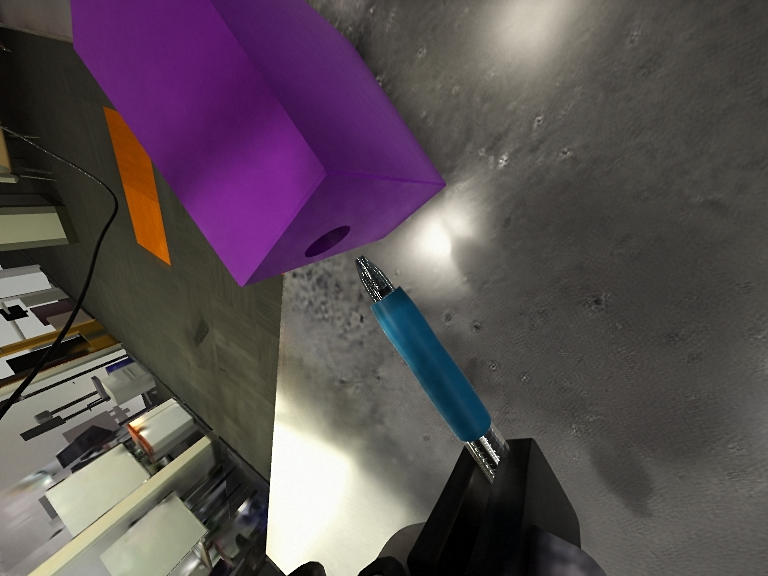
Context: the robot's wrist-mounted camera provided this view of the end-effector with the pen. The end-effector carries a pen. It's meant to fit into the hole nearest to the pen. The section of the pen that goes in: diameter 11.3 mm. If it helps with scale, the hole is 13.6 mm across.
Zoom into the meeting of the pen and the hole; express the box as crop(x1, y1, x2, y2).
crop(260, 210, 460, 410)
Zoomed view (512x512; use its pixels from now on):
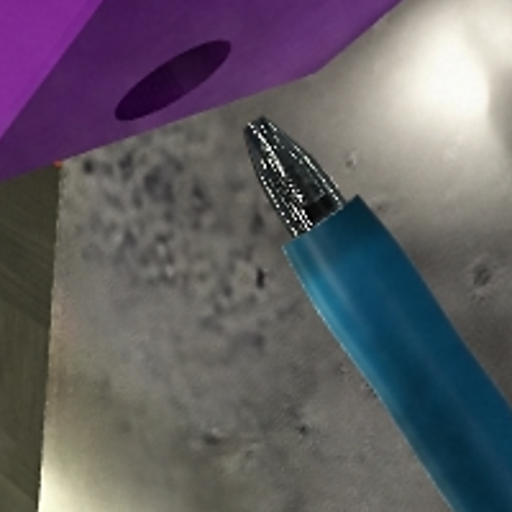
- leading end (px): (253, 123)
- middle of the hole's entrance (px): (174, 81)
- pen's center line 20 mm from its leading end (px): (362, 281)
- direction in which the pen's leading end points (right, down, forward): [-0.56, -0.83, -0.01]
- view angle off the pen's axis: 81.0 degrees
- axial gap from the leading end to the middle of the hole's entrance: 7.5 mm
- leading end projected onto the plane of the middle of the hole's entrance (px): (212, 63)

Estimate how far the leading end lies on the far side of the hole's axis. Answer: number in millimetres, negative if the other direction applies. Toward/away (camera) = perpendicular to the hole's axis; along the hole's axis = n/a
2.1

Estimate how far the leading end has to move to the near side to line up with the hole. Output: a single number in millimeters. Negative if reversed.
2.1

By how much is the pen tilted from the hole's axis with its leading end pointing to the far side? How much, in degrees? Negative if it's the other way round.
0.6

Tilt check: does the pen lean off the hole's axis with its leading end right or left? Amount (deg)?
0.1 degrees right
